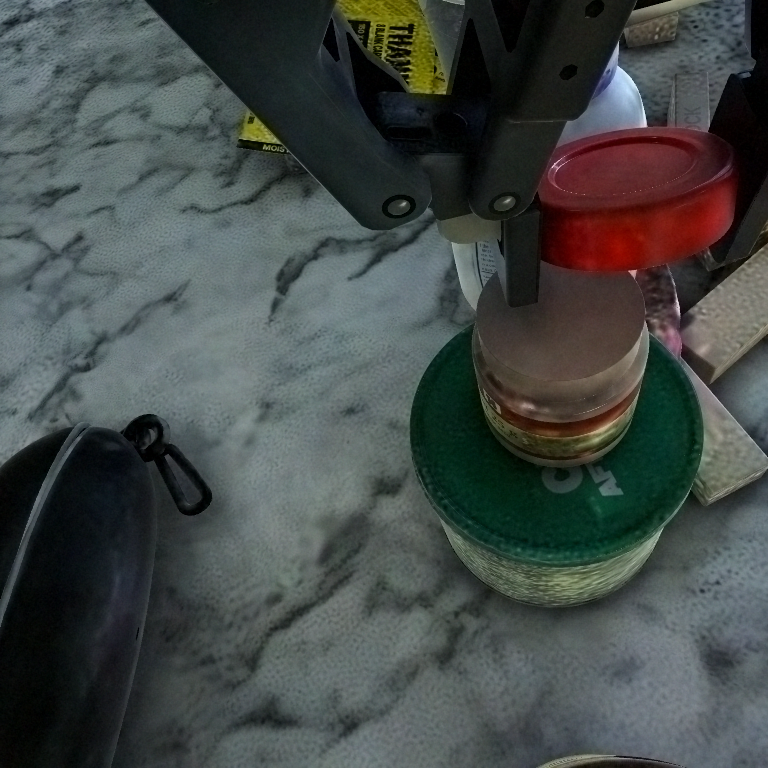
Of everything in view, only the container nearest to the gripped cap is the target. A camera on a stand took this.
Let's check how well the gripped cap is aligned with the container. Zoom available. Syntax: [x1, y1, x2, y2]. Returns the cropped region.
[298, 0, 768, 470]
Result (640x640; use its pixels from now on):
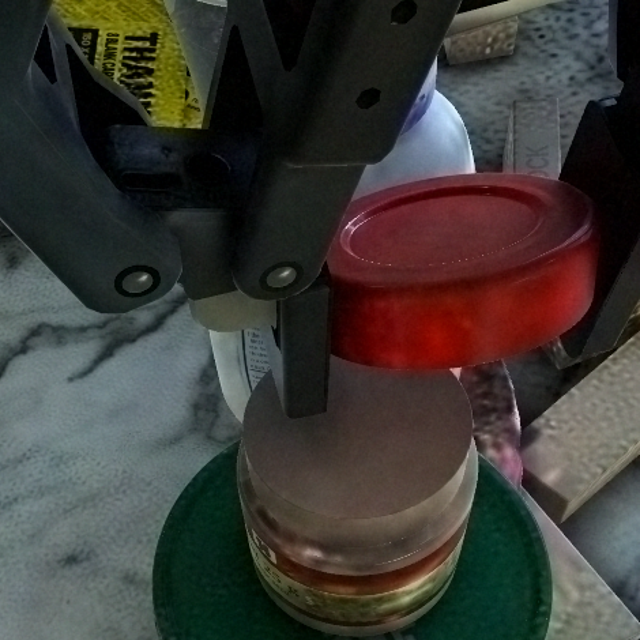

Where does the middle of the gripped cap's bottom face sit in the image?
x=442, y=302

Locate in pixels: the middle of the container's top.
x=354, y=421

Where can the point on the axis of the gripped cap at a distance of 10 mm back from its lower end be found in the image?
x=440, y=243

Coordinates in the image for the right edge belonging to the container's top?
x=475, y=426

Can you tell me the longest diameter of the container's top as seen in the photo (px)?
233

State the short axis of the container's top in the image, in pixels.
185

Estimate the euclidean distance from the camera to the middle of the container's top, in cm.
16.8 cm

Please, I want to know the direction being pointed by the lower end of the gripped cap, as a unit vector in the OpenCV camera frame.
[0.24, 0.78, 0.58]

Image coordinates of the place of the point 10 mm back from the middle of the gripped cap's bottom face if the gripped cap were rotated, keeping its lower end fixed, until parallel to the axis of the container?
x=448, y=258

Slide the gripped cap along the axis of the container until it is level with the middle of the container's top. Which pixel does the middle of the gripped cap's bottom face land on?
x=432, y=370

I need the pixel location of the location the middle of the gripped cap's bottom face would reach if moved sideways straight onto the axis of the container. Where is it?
x=355, y=357

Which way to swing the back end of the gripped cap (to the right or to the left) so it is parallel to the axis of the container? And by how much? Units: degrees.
7° right

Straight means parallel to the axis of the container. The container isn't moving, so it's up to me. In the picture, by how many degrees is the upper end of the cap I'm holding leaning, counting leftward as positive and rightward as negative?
7°

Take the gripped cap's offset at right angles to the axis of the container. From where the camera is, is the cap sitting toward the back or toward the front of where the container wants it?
back

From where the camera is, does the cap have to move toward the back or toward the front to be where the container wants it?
front

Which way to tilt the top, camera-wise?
Toward the camera.

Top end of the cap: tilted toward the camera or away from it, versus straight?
Away
